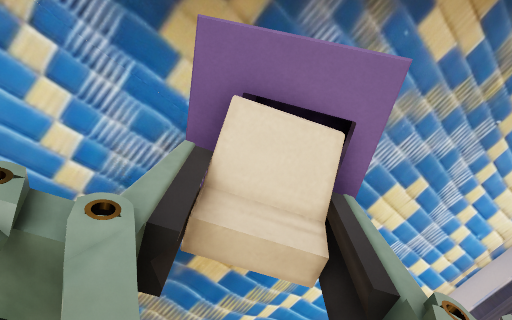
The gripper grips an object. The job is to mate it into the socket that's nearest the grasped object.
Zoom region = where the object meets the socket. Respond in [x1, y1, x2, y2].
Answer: [130, 0, 410, 280]
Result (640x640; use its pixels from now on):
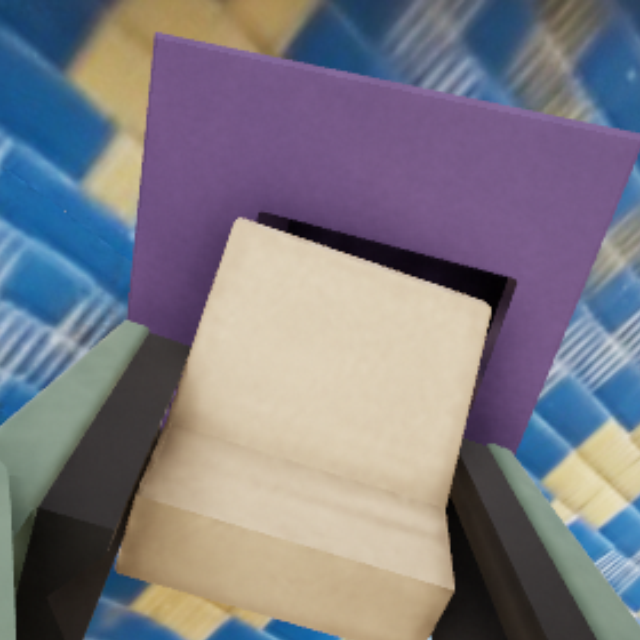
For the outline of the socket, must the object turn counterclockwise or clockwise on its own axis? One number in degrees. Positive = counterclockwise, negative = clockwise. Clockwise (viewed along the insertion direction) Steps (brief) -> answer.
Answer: Across its leading end, its midline runs from (201, 337) to (434, 413)
Matched to the socket, that would run from (197, 351) to (440, 401)
So it's rolled about 7° clockwise
Answer: 7
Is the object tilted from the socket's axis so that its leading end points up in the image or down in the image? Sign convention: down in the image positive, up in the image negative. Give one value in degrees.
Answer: -1
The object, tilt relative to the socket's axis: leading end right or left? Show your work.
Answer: Leading end at (319, 376)
30 mm back along its center line: (322, 453)
If it were straight, that would be at (268, 446)
The difference has a component of 52.6 px right
At about 6.46 px/mm, that's 52.6 / 6.46 = 8.1 mm
Its back end leans asin(8.1 / 30) = 16° that way, so its leading end points left
Answer: Left
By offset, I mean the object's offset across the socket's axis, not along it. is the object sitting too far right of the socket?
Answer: no
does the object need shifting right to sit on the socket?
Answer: yes
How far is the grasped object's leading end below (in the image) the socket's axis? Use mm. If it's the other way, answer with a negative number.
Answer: -0.5
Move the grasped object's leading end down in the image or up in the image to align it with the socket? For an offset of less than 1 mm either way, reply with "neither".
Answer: neither
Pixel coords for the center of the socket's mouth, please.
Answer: (351, 364)
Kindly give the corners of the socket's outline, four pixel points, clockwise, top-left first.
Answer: (258, 210), (518, 279), (436, 505), (219, 430)
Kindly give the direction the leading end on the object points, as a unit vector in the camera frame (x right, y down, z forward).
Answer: [0.03, -0.37, 0.93]
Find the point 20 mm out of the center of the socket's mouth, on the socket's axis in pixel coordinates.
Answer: (326, 401)
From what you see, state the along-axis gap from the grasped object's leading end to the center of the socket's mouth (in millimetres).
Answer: 9.9 mm
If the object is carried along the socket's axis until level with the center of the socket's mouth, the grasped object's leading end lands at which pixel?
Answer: (332, 359)
